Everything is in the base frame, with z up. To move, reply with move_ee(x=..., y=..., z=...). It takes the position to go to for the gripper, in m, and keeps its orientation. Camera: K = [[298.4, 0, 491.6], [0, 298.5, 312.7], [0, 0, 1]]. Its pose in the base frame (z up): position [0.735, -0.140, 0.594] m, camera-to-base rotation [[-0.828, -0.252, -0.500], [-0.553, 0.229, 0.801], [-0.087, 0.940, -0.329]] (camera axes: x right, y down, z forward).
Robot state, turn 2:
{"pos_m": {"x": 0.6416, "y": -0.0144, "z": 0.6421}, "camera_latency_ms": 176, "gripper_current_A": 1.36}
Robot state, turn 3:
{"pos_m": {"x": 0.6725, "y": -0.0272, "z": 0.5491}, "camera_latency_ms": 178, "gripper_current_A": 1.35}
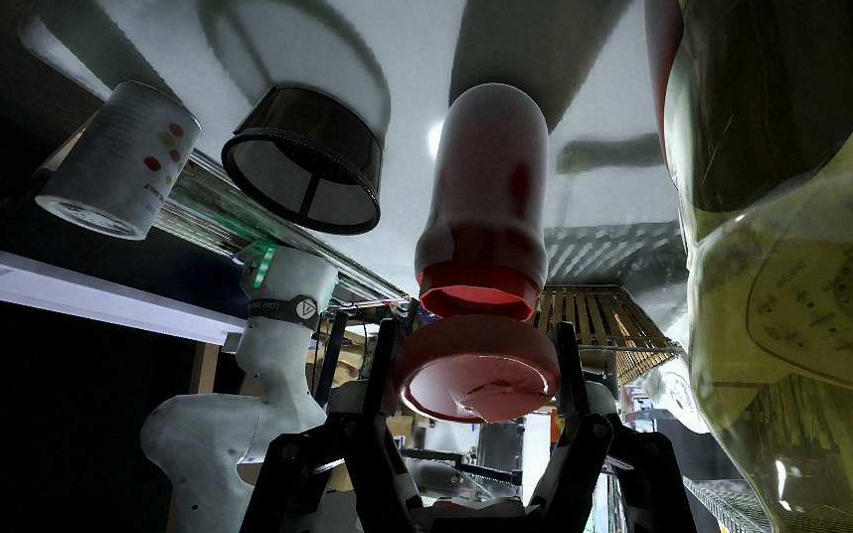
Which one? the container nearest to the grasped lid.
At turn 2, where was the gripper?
{"x": 0.6416, "y": -0.0144, "z": 0.6421}
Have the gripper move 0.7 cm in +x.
move_ee(x=0.6795, y=-0.0272, z=0.5491)
